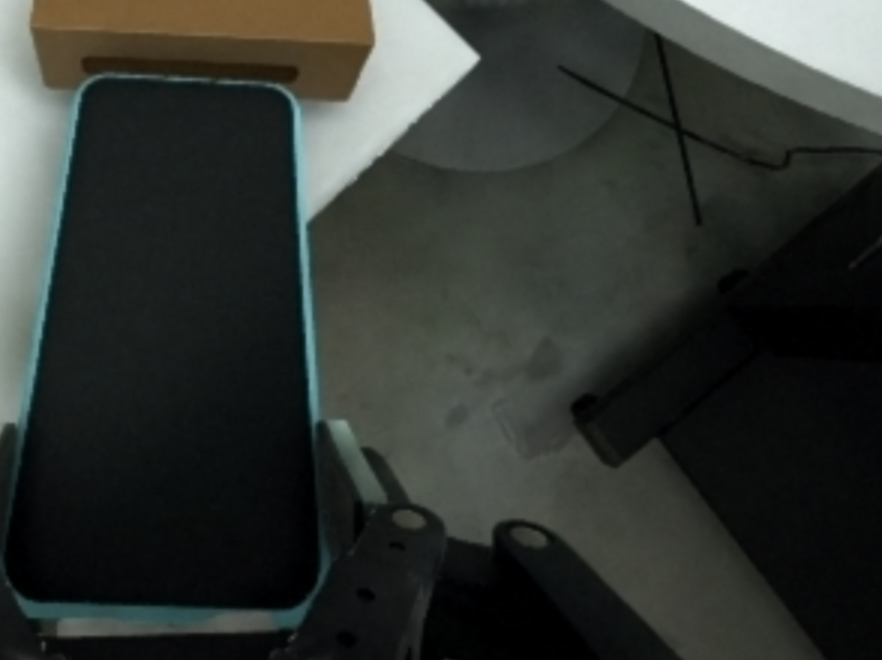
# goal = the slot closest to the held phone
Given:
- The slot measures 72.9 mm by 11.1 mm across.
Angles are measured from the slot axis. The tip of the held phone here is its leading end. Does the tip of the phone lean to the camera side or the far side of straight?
It leans to the far side, by 5°.
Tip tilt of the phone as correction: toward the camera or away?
As correction, the tip should be tilted 5° toward the camera.
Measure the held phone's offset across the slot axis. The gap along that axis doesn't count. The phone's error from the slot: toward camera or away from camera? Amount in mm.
Toward camera, 4 mm.
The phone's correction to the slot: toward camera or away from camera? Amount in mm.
Away from camera, 4 mm.
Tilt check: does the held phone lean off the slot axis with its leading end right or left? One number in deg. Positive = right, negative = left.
1
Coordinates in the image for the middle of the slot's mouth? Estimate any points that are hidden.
[190, 70]
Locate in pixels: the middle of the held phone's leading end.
[188, 83]
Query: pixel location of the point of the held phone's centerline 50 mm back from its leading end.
[181, 221]
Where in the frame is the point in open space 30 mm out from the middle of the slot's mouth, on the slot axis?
[188, 149]
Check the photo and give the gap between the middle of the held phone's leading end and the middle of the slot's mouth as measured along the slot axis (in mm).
7 mm
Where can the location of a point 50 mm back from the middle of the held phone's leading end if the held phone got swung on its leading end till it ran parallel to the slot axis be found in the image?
[184, 228]
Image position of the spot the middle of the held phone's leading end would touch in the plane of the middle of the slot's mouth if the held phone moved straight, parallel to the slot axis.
[188, 64]
